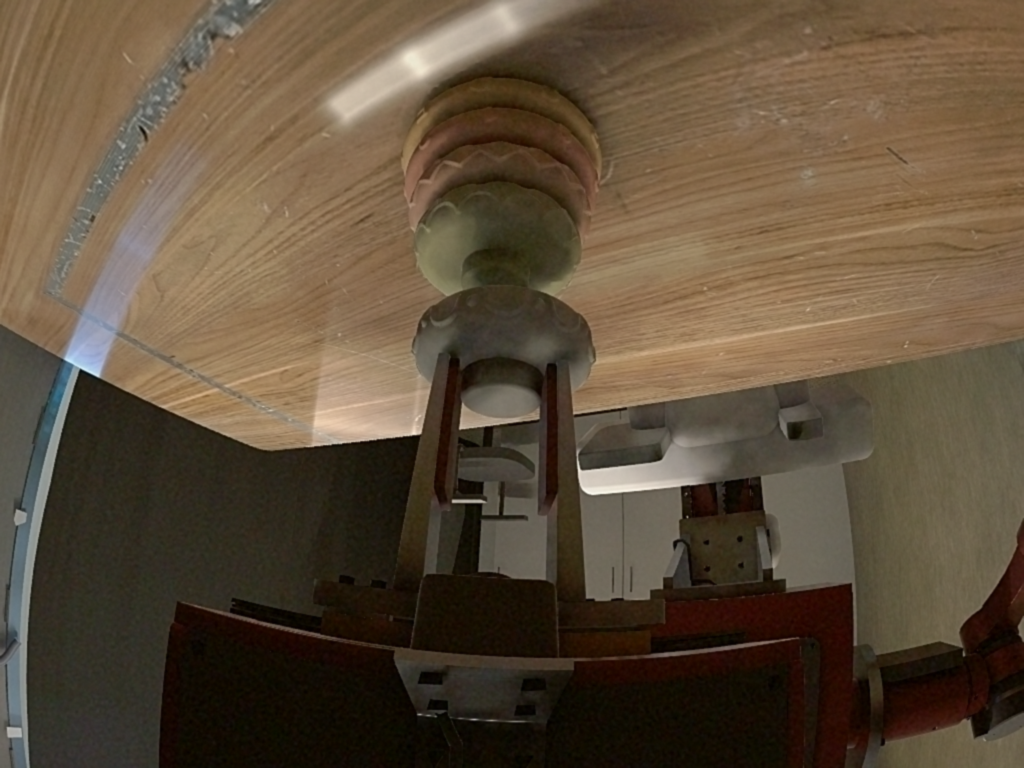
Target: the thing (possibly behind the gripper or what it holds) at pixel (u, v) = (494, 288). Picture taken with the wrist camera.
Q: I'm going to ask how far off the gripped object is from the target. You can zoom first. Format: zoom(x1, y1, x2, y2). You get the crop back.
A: zoom(400, 170, 630, 400)
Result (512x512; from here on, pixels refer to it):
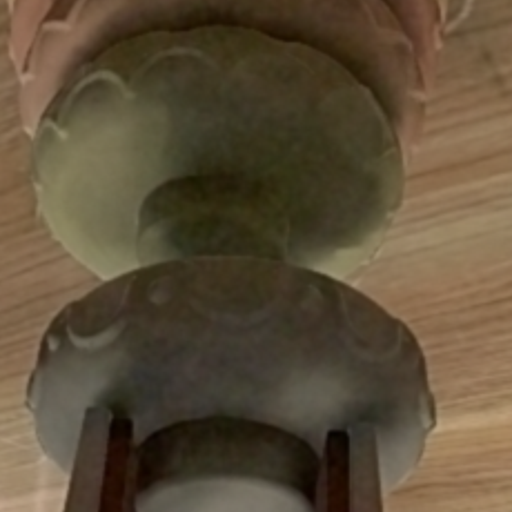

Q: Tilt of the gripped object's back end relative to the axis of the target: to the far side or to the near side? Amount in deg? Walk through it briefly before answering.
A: Leading end at [233, 364]
20 mm back along its center line: [226, 477]
If it were straight, that would be at [226, 481]
The difference has a component of 3.9 px to the near side
At about 2.83 px/mm, that's 3.9 / 2.83 = 1.4 mm
Its back end leans asin(1.4 / 20) = 4° that way, so its leading end points to the far side
Final answer: 4° to the near side

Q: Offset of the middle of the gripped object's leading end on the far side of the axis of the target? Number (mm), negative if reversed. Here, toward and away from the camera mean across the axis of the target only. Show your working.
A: Leading end at [233, 364], target at [209, 263]
Gap along the axis ≈ 22.6 mm
Pushed straight on, it lands at [240, 248]
Its miss has a component of 17.1 px to the near side
Scale that way ≈ 3.53 px/mm
Offset = 17.1 / 3.53 = 4.8 mm
Final answer: -4.8

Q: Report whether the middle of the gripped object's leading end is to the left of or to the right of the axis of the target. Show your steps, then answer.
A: Leading end at [233, 364], target at [209, 263]
Gap along the axis ≈ 22.6 mm
Pushed straight on, it lands at [240, 248]
Its miss has a component of 30.2 px right
Scale that way ≈ 5.95 px/mm
Offset = 30.2 / 5.95 = 5.1 mm
Final answer: Right

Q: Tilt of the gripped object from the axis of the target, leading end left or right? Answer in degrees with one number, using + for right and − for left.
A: 0

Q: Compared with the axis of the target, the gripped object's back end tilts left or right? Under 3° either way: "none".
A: none
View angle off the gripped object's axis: 55°
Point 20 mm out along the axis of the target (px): [201, 363]
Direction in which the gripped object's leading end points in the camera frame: [0.04, -0.88, 0.48]
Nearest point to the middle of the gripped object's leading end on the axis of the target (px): [199, 377]
